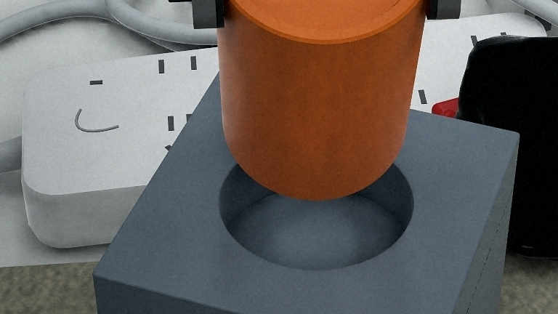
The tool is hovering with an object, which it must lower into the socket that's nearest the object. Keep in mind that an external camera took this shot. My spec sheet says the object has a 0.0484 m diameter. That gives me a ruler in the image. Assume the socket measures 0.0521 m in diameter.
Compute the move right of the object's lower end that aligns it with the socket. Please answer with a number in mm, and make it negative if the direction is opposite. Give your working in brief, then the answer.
Bottom at (314, 117), socket at (316, 199)
Gap along the axis ≈ 25.1 mm
Pushed straight in, it lands at (314, 187)
Its miss has a component of 2.1 px left
Scale that way ≈ 3.68 px/mm
Offset = 2.1 / 3.68 = 0.6 mm
Answer: 0.6

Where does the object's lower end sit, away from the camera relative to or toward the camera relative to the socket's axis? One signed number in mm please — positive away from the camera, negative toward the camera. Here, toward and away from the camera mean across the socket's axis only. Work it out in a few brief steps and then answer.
Bottom at (314, 117), socket at (316, 199)
Gap along the axis ≈ 25.1 mm
Pushed straight in, it lands at (314, 187)
Its miss has a component of 11.9 px away from the camera
Scale that way ≈ 2.51 px/mm
Offset = 11.9 / 2.51 = 4.7 mm
Answer: 4.7

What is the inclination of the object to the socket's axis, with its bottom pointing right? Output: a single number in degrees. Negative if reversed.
-1

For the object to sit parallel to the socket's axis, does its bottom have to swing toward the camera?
Yes

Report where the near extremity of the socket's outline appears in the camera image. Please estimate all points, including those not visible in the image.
(315, 269)

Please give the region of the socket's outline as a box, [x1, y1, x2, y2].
[219, 136, 413, 269]

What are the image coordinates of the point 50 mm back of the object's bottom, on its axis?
(319, 18)

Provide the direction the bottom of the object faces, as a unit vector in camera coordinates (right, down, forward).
[0.00, 0.44, 0.90]

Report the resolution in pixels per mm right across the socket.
3.7
